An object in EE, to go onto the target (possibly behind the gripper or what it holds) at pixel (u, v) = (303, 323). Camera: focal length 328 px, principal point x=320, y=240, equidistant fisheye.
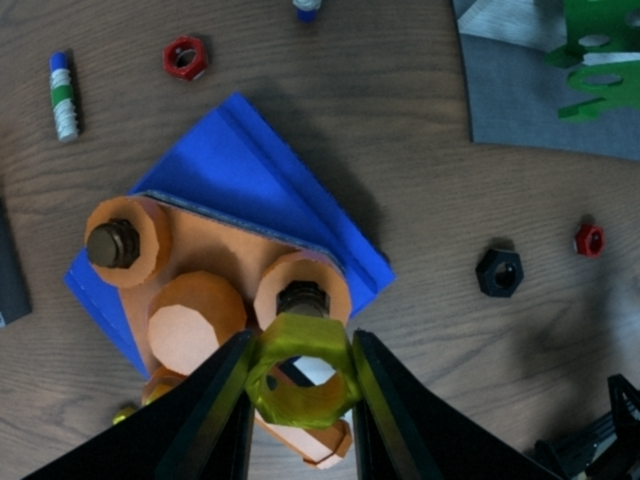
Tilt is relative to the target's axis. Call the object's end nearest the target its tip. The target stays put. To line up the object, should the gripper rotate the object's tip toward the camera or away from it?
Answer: Rotate the tip 6° away from the camera.
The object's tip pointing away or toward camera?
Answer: toward
